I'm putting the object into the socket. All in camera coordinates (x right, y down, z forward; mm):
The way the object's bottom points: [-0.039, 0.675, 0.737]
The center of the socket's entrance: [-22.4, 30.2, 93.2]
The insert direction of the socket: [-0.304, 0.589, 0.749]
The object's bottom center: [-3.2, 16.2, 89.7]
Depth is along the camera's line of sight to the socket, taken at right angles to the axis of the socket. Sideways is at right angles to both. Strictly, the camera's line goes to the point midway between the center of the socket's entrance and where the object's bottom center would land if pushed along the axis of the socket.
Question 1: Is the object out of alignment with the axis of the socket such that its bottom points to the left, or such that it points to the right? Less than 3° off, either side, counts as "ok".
right
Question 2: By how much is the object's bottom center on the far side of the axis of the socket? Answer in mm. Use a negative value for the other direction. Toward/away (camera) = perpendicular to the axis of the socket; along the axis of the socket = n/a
13.4
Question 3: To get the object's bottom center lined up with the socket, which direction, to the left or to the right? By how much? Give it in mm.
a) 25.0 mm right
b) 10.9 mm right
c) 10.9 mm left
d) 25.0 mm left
c
